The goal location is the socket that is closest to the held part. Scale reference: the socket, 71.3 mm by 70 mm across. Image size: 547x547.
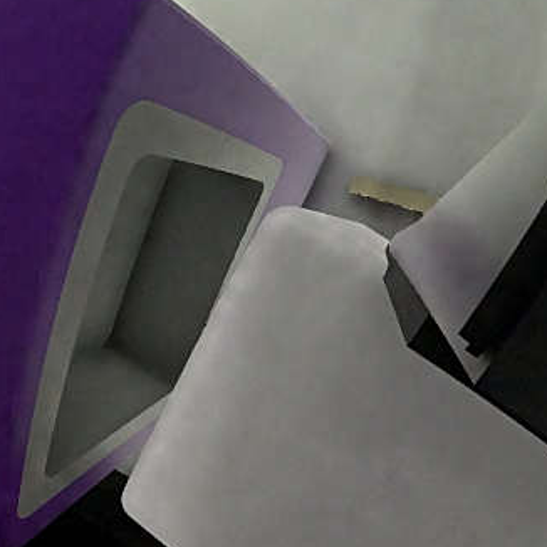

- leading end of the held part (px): (247, 340)
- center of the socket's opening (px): (165, 310)
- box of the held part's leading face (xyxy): [112, 200, 350, 503]
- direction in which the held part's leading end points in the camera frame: [-0.80, -0.58, 0.16]
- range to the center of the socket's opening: 11.7 cm
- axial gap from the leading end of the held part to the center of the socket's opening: 21 mm
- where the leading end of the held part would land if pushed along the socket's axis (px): (170, 299)
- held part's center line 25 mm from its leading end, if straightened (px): (343, 394)

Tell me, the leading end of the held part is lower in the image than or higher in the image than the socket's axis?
higher

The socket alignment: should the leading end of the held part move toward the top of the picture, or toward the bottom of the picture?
down

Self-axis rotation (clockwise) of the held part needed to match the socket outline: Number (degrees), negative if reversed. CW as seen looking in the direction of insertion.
0

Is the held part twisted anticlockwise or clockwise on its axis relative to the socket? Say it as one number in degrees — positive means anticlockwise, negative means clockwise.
0

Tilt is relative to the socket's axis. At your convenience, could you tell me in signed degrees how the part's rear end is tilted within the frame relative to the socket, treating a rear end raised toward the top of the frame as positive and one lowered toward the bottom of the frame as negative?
-6°

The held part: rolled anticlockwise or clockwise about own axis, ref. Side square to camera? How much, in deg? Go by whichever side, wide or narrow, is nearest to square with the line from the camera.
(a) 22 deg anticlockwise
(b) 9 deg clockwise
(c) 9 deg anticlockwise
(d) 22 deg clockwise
a

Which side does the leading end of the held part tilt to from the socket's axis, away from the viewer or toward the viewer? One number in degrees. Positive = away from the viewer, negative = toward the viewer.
2

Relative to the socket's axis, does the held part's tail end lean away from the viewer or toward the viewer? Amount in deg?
2 deg toward
